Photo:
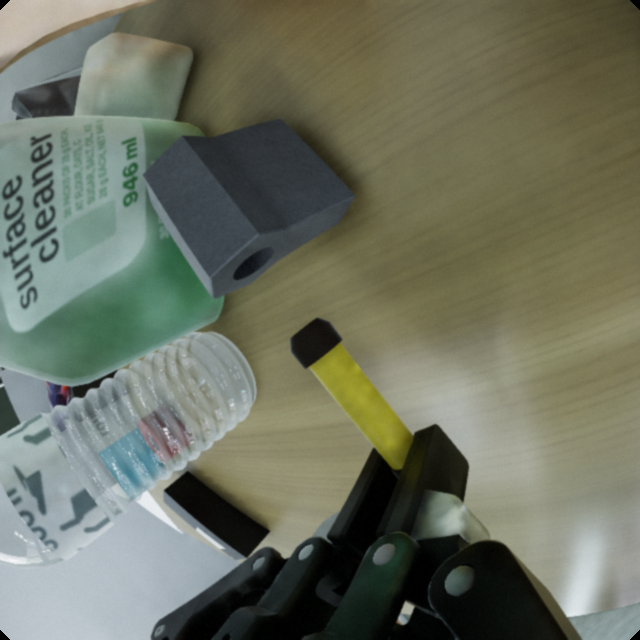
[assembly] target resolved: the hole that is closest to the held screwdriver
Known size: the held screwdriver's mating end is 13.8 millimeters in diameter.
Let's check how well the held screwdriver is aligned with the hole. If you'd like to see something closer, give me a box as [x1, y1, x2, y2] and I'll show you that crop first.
[110, 100, 460, 450]
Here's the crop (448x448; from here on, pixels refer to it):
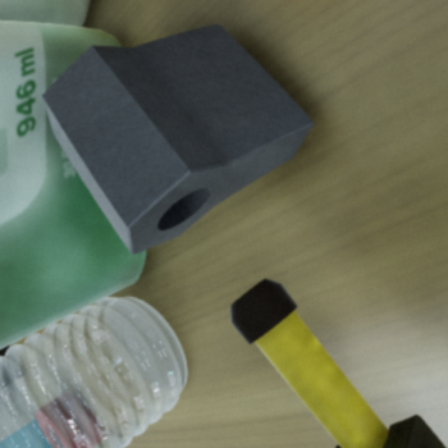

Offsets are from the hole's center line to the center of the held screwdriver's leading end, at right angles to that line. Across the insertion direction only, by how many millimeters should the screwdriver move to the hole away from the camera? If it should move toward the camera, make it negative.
+4.0 mm

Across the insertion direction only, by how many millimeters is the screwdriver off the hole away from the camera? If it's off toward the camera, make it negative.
-4.0 mm
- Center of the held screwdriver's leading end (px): [247, 292]
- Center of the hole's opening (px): [184, 209]
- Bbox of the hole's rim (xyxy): [157, 188, 210, 230]
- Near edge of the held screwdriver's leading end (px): [246, 291]
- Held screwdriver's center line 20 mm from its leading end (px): [304, 363]
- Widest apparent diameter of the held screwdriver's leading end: 54 px
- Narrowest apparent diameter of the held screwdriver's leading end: 3 px
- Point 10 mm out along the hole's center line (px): [208, 242]
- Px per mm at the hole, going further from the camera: 1.3
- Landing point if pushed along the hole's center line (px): [181, 205]
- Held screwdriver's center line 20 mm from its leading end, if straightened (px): [303, 364]
